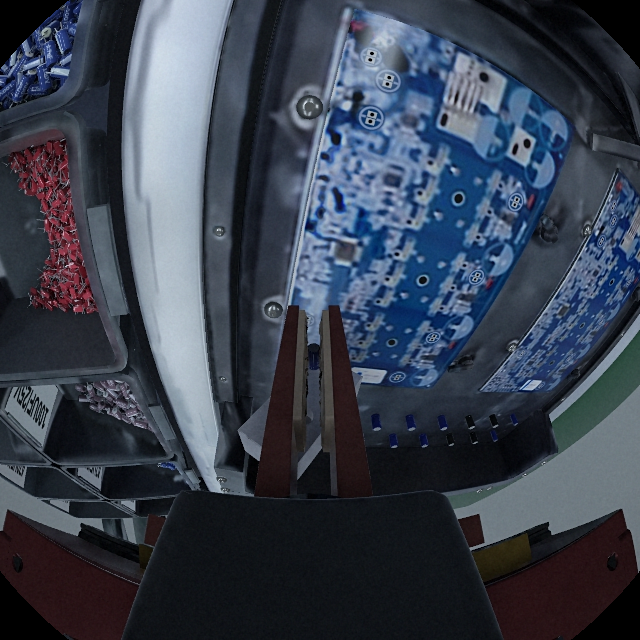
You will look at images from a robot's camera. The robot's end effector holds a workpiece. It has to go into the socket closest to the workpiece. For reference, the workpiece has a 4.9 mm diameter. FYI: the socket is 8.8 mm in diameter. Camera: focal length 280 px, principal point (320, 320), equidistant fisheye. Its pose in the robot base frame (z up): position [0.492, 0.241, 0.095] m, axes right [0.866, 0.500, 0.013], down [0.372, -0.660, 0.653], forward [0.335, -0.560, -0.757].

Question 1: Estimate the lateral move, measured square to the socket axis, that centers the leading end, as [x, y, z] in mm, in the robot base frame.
[-3.1, -1.5, 10.5]
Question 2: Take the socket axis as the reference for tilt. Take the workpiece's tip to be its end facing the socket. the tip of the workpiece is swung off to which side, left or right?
right
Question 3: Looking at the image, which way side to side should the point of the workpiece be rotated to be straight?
Left
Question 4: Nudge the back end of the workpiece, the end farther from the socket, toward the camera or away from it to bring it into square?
Away from it
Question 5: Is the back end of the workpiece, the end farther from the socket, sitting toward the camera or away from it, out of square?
Toward the camera
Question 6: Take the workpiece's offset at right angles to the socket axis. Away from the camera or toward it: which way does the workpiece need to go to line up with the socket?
toward
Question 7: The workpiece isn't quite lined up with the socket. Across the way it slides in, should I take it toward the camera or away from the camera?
toward
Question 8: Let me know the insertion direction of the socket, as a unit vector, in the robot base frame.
[0.43, -0.90, 0.00]
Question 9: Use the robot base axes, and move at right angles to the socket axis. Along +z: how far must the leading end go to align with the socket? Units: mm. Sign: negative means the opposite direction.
10.5
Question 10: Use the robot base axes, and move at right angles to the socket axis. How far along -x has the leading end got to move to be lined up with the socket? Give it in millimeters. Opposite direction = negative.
3.1
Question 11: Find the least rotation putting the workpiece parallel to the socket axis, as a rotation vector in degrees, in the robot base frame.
[-4, -2, -4]
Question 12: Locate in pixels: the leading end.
(314, 365)
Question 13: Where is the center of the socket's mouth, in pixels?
(302, 415)
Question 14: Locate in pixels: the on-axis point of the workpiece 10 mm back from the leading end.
(313, 349)
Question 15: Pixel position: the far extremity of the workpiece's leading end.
(314, 360)
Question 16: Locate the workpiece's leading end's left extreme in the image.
(307, 365)
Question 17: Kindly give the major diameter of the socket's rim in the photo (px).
21
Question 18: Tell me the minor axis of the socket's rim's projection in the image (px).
18
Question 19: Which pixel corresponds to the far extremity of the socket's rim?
(303, 406)
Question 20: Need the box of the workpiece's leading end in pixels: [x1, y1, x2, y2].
[307, 360, 320, 371]
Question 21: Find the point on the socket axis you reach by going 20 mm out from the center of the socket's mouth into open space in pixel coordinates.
(304, 388)
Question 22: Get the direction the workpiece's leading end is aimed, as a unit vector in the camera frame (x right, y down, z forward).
[0.00, 0.70, 0.71]
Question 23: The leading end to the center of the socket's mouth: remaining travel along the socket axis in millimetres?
20.1 mm
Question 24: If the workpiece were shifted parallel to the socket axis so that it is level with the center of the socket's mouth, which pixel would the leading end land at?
(311, 395)
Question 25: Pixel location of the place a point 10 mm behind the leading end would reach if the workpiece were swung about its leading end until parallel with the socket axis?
(315, 347)
